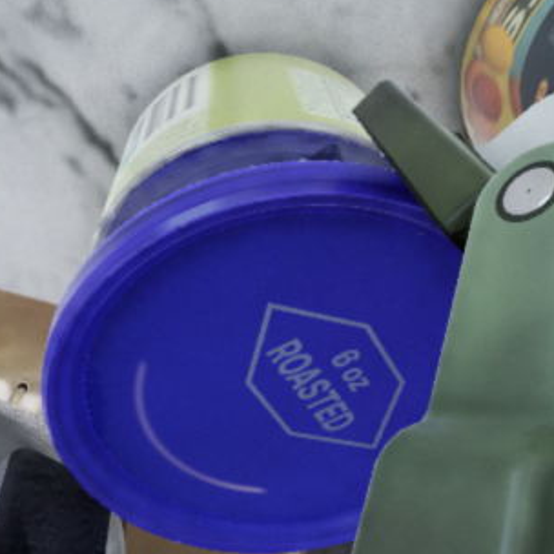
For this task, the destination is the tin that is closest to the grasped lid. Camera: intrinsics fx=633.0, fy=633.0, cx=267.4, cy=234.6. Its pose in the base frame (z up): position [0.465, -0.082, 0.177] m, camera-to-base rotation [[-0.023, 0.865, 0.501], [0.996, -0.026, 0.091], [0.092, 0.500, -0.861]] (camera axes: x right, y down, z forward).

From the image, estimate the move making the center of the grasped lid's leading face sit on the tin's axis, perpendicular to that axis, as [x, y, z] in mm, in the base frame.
[5.0, -0.2, 0.0]
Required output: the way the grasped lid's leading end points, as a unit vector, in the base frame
[-0.03, -0.02, -1.00]
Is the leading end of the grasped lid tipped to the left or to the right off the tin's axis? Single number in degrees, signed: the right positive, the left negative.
-0.7
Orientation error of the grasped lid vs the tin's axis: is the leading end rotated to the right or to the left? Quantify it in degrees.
0.7 degrees left
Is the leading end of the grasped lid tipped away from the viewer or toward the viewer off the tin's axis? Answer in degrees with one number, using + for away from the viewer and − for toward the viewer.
-1.9
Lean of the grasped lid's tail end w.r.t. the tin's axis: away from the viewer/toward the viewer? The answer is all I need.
Away
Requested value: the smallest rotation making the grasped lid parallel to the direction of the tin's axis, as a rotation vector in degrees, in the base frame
[1, -2, 0]
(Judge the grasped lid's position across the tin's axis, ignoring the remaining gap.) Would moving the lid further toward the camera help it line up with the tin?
No
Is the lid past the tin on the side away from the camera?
No
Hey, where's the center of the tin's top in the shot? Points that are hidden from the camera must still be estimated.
(275, 302)
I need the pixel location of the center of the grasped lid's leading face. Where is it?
(294, 376)
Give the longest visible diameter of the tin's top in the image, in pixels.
380
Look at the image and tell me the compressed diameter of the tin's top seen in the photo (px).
309
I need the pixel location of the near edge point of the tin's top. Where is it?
(243, 126)
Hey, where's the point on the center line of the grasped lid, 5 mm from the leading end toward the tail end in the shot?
(298, 396)
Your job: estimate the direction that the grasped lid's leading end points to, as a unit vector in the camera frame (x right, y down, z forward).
[-0.11, -0.53, 0.84]
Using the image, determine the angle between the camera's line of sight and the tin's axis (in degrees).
36.7
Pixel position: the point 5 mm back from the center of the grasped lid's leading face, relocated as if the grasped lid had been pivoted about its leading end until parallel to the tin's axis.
(298, 396)
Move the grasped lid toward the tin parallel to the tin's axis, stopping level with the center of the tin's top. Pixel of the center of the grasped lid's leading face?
(277, 284)
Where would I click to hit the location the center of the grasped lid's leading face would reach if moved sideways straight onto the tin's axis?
(292, 396)
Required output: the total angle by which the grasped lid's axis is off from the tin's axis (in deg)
2.0
